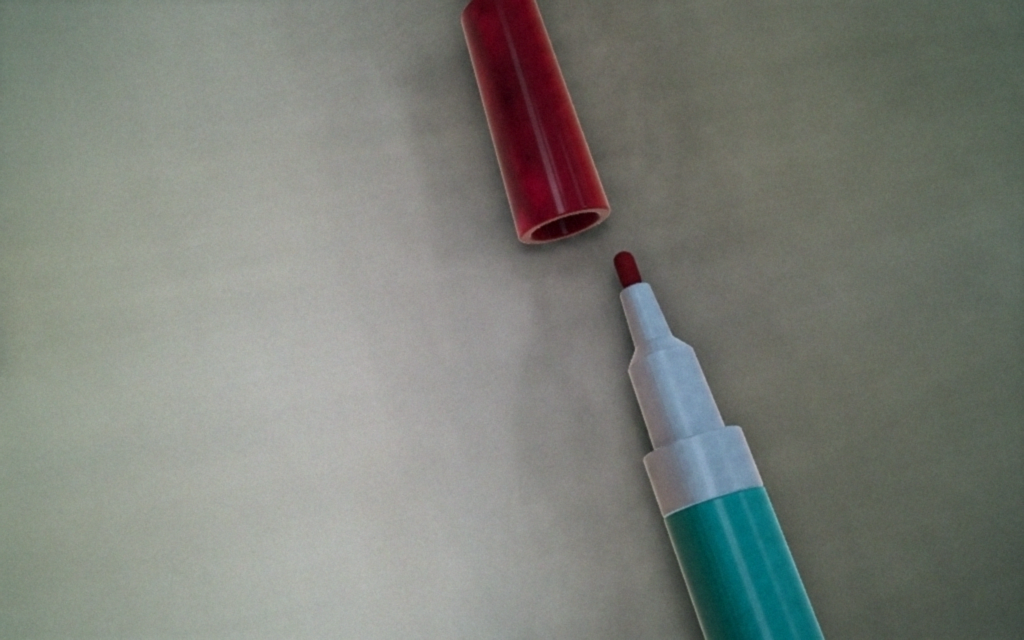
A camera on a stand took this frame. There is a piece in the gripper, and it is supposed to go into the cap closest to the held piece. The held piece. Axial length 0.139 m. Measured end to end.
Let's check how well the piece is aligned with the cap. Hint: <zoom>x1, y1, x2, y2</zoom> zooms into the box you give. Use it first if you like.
<zoom>430, 90, 720, 380</zoom>
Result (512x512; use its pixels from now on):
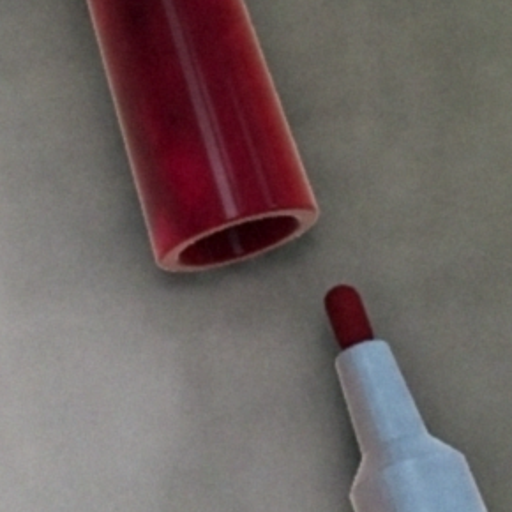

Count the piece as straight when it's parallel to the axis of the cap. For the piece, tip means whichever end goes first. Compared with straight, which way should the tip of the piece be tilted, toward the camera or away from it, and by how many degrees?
Toward the camera, 11°

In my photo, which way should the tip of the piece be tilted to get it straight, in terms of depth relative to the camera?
Toward the camera

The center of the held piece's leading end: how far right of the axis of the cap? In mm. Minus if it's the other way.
7.8

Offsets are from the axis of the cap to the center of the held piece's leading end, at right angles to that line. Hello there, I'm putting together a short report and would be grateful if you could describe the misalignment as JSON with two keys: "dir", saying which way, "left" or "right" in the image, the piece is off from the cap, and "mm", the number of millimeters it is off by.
{"dir": "right", "mm": 7.8}

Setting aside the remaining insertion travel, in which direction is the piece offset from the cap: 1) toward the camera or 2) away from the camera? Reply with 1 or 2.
1

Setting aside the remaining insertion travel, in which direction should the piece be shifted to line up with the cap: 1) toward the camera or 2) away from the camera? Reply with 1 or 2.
2

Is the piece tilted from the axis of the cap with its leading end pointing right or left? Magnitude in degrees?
left, 2°

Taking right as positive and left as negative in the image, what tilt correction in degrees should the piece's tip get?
2°

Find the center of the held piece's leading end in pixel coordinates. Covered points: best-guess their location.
(336, 287)

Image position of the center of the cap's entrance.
(238, 241)

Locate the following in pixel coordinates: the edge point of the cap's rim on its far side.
(244, 255)

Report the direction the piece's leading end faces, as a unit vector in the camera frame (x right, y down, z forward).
[-0.28, -0.90, 0.34]

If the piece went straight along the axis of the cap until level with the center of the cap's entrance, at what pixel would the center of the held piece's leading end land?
(313, 213)
